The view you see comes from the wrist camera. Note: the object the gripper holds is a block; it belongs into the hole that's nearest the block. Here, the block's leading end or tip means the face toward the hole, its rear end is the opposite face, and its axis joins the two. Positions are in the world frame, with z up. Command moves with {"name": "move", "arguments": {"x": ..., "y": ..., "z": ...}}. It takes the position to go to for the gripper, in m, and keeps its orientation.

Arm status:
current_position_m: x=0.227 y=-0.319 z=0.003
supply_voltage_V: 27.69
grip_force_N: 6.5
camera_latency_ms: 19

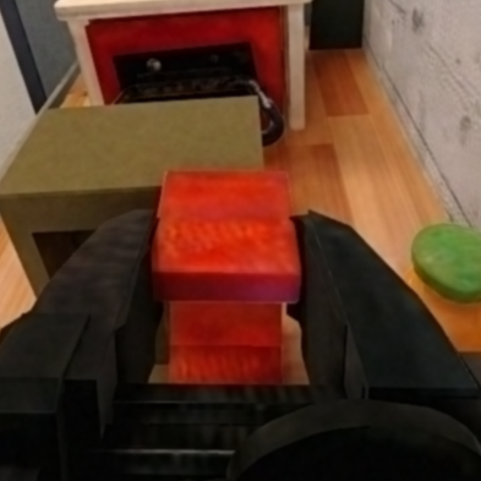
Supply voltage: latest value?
27.69 V
